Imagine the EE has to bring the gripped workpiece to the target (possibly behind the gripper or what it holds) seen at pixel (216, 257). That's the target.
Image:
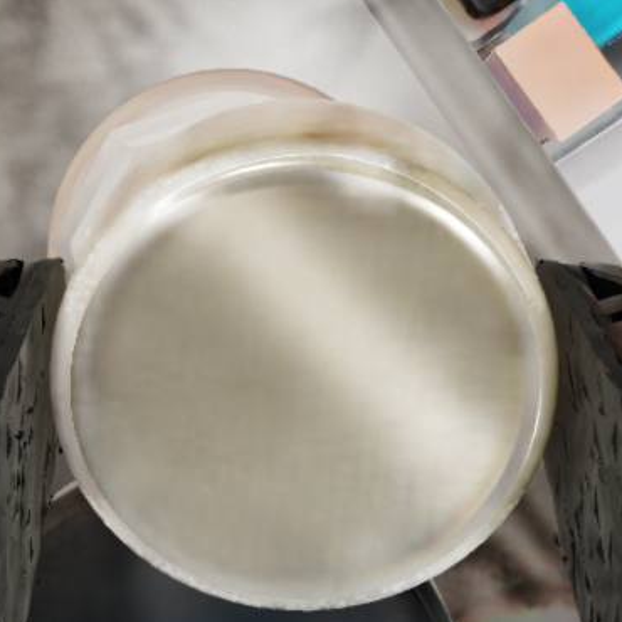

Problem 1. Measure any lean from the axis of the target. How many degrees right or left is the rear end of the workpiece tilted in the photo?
3° right.
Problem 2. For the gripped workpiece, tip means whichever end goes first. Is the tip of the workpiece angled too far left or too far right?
Too far left
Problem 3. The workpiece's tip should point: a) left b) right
b
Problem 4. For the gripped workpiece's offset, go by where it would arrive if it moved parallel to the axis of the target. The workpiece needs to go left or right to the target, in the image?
Left
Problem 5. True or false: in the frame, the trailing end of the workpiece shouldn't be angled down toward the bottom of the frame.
True
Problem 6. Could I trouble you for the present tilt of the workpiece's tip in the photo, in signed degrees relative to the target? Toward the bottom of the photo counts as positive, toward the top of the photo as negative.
-19°
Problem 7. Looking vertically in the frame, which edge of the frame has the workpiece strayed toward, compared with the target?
The bottom edge
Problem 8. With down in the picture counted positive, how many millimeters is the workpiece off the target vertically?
3.6 mm
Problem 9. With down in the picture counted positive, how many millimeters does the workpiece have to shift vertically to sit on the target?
-3.6 mm
